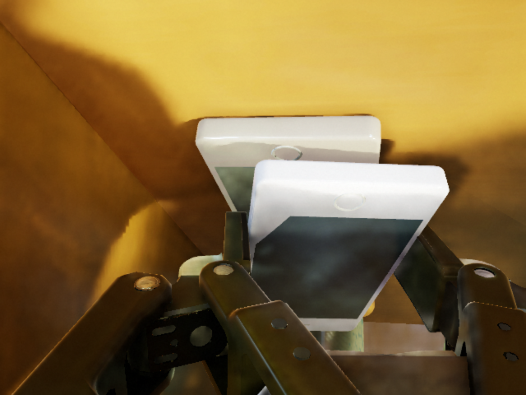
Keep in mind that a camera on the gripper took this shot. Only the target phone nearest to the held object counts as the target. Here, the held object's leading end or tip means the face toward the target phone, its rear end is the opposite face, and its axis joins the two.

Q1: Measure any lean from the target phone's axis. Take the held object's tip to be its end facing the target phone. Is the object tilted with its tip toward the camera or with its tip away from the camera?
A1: It's tilted 11° with its tip away from the camera.
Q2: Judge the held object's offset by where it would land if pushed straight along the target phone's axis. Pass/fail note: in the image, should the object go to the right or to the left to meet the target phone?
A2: To the left
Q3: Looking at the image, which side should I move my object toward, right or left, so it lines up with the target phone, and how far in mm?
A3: Left, 6.3 mm
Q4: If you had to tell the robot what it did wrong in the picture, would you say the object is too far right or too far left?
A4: I'd say it's too far right.
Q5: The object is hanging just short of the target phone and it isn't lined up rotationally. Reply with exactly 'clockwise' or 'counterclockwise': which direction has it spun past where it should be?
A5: clockwise
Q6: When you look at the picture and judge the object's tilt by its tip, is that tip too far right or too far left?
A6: The tip is too far left.
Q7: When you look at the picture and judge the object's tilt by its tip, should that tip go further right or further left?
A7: The tip should go further right.
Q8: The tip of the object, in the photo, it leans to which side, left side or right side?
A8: left
